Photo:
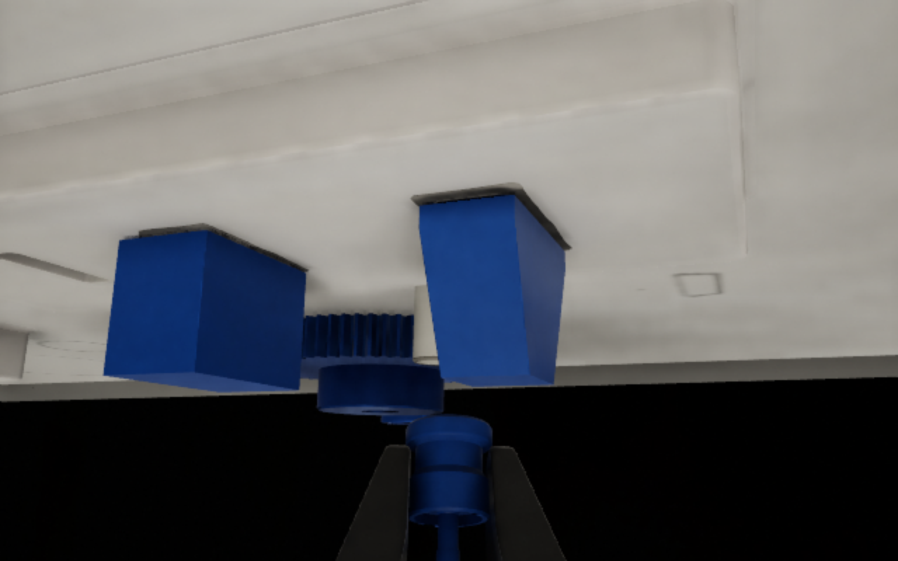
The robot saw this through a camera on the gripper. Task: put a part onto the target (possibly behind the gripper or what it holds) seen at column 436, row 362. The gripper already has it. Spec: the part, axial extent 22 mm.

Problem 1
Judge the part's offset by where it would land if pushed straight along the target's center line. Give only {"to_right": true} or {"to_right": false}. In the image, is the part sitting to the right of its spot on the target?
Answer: {"to_right": true}
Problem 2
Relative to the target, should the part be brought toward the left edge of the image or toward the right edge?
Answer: It should be brought toward the left edge.
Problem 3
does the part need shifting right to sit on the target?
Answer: no
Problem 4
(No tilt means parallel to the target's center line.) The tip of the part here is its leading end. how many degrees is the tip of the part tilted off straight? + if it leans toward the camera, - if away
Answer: -15°
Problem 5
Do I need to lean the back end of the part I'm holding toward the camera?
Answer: No.
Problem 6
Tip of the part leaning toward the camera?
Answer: No
